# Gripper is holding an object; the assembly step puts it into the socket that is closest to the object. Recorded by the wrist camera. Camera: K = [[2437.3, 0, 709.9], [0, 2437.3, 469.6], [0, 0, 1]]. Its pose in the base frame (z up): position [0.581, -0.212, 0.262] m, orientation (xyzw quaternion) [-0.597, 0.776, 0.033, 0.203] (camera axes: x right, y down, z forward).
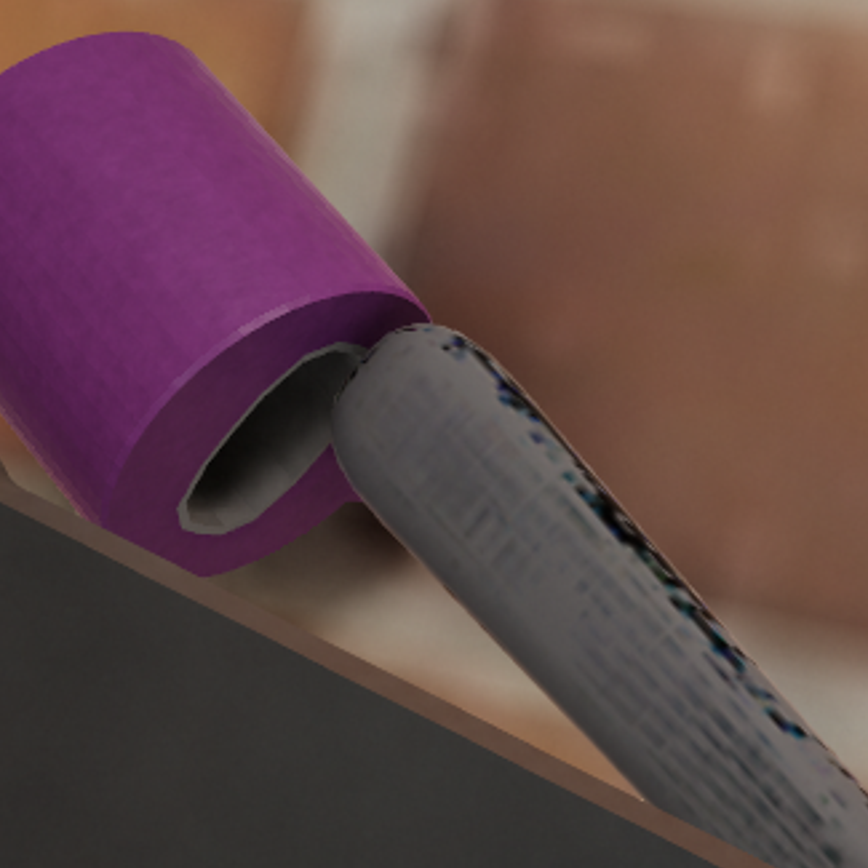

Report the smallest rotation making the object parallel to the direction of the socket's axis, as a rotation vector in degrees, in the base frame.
[0, 0, 0]
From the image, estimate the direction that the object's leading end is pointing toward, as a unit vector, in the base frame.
[0.86, 0.50, -0.01]
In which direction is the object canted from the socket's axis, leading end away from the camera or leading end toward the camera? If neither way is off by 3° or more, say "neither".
neither
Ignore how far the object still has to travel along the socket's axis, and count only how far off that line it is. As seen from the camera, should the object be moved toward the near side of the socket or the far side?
far
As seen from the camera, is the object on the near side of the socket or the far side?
near
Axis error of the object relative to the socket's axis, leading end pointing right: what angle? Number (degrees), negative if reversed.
-0.4
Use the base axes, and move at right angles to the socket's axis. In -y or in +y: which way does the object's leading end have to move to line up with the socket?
+y
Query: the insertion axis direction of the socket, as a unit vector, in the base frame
[0.87, 0.50, 0.00]
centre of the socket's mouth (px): (278, 440)
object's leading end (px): (372, 366)
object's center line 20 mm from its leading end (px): (524, 536)
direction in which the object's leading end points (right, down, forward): [-0.64, -0.67, 0.39]
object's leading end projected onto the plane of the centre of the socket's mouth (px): (359, 351)
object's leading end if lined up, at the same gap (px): (291, 455)
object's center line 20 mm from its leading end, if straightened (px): (524, 538)
